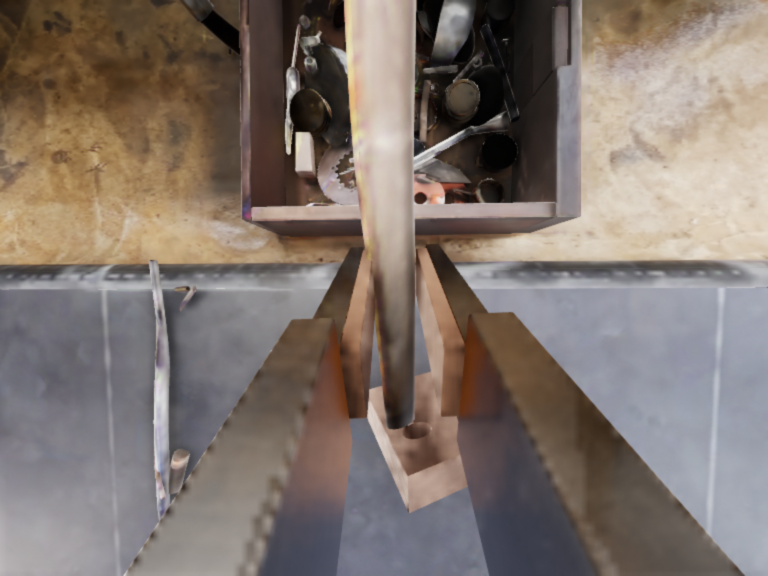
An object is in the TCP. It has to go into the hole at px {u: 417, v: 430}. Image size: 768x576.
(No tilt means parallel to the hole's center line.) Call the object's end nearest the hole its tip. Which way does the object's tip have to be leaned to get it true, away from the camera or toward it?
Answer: Toward
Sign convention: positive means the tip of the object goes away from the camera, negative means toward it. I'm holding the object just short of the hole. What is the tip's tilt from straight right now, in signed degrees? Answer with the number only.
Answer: 4
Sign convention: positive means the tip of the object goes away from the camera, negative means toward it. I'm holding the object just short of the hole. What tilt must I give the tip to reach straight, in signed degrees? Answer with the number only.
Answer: -4
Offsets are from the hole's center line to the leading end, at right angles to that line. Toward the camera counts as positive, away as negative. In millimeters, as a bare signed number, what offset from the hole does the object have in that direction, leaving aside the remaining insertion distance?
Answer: 16
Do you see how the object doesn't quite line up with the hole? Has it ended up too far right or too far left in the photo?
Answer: It's ended up too far left.
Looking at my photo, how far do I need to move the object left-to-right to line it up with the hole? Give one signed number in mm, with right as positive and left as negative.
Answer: +7 mm
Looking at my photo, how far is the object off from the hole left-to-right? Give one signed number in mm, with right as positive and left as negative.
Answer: -7 mm
